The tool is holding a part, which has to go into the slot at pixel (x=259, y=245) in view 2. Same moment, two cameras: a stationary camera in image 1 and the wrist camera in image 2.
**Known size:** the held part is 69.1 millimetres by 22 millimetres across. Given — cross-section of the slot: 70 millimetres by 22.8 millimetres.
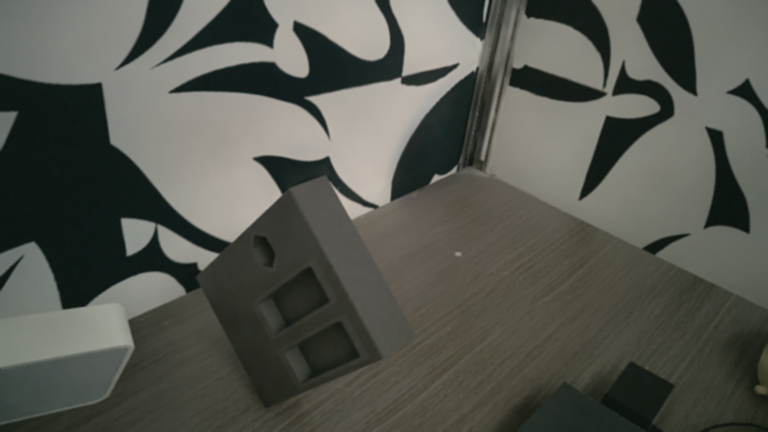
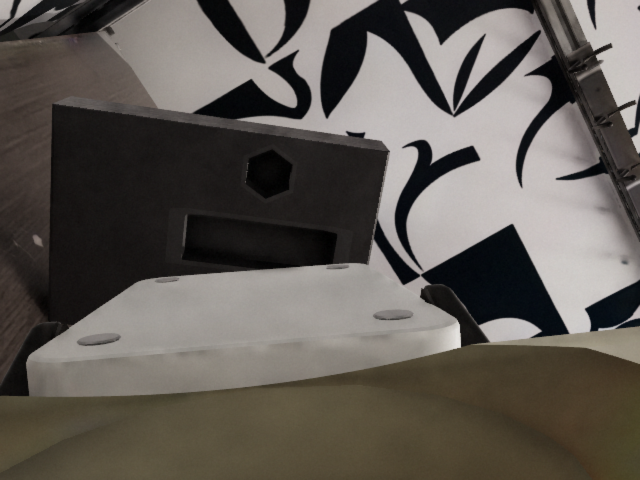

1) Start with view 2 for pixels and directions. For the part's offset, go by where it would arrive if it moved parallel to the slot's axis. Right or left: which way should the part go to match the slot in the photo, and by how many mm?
Left, 1 mm
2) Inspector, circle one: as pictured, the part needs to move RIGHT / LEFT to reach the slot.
Left
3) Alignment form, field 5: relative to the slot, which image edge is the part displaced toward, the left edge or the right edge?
Right edge
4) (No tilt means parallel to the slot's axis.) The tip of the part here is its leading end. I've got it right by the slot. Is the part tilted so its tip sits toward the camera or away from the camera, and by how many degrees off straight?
Tip away from the camera, 16°
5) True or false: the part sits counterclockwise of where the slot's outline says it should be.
True.
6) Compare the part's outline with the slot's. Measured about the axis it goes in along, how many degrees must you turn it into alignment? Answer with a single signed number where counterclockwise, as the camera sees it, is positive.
-11 degrees
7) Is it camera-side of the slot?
Yes.
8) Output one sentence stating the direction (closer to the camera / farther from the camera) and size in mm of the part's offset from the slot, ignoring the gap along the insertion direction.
The part is 17 mm closer to the camera.
